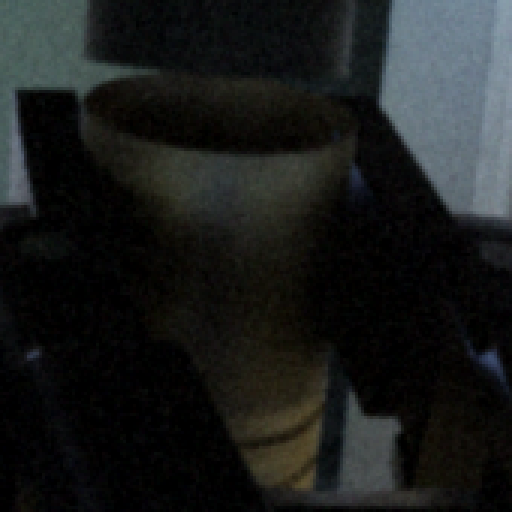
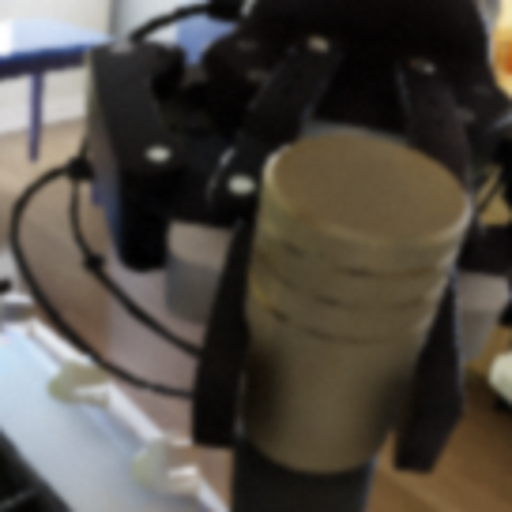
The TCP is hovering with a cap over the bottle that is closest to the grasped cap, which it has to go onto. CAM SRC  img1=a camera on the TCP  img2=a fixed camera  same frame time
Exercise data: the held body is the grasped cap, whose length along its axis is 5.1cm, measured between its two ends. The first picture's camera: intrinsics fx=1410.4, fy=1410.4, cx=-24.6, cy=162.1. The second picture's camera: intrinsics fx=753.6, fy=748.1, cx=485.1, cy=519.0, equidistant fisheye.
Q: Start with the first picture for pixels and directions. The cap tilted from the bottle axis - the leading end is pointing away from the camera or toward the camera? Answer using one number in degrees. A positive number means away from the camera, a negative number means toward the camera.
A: -11
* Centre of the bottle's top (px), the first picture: [213, 65]
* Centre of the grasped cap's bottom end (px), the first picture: [218, 108]
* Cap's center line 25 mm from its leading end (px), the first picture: [197, 314]
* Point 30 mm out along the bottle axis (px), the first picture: [189, 329]
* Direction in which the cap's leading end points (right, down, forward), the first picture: [0.04, -0.94, -0.33]
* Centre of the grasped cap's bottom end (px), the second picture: [315, 411]
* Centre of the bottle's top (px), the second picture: [307, 431]
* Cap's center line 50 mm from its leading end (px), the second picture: [369, 186]
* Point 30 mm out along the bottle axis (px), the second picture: [329, 296]
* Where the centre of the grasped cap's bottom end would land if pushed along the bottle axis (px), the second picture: [312, 430]
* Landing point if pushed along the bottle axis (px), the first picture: [222, 66]
